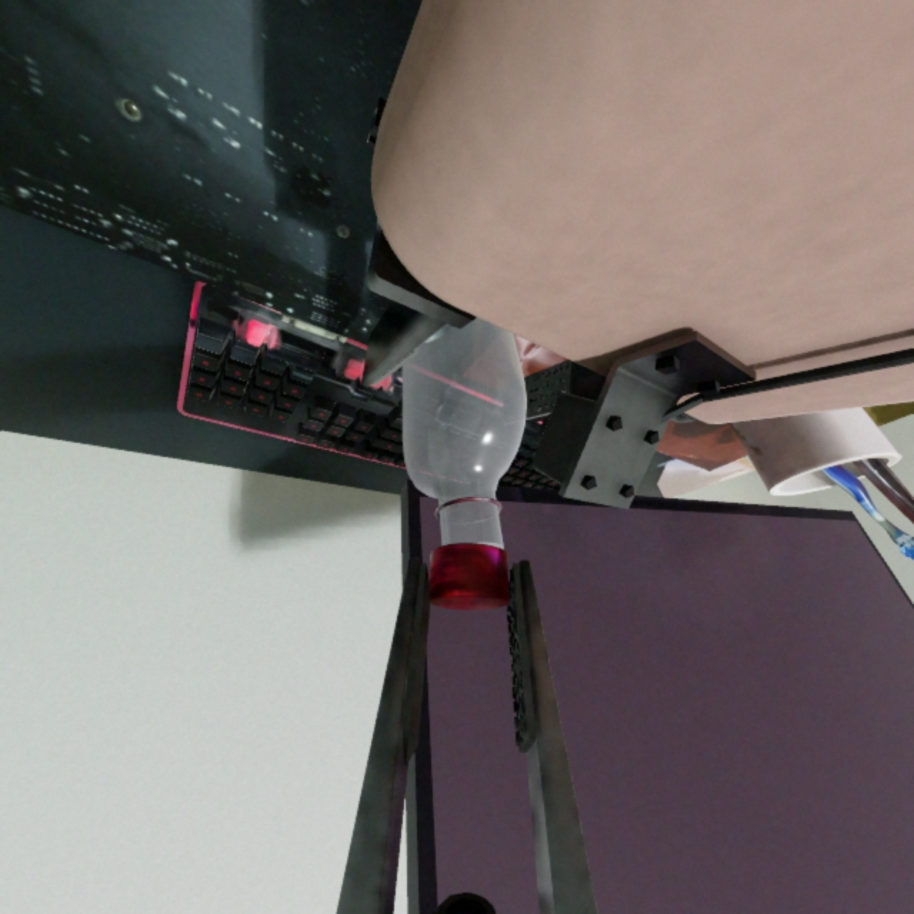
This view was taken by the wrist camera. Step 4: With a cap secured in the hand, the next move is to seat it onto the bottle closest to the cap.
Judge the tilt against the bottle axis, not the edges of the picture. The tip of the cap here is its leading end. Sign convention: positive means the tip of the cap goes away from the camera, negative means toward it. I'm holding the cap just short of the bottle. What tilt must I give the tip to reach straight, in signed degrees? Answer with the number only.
-2

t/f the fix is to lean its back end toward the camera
false
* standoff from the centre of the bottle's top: 2.6 mm

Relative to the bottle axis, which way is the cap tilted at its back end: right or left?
left

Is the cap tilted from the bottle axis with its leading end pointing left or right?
right
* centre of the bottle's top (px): (473, 551)
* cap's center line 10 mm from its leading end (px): (468, 581)
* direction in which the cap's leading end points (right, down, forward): [0.01, -0.85, 0.52]
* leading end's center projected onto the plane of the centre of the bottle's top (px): (467, 548)
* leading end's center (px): (468, 555)

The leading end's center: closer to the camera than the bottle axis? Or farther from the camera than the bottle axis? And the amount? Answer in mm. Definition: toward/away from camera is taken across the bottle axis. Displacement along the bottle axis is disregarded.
Unclear from this view: somewhere between 9.0 mm closer and 1.0 mm farther. I'd look again from closer, or from another side.
